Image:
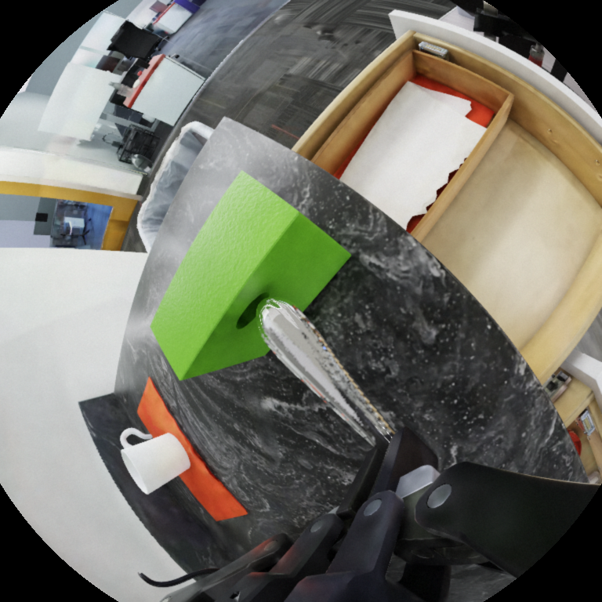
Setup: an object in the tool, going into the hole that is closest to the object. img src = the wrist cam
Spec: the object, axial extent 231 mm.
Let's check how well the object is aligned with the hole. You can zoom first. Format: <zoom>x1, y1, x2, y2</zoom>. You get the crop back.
<zoom>160, 180, 410, 430</zoom>
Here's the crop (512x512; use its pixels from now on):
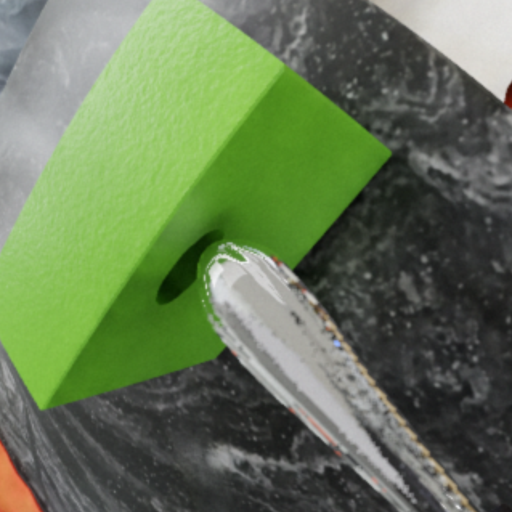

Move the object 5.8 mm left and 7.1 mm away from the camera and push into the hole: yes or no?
Yes. It's already straight, so go ahead.

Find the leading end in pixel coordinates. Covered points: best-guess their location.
[207, 250]

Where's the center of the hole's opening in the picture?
[189, 268]

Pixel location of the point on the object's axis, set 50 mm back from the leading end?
[368, 427]

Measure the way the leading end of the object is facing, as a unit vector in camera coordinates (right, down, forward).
[-0.66, -0.68, 0.34]

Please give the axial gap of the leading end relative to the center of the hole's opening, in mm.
2.8 mm

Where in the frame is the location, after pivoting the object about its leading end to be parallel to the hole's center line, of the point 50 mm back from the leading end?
[369, 426]

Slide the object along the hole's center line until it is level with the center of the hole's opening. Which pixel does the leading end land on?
[200, 241]
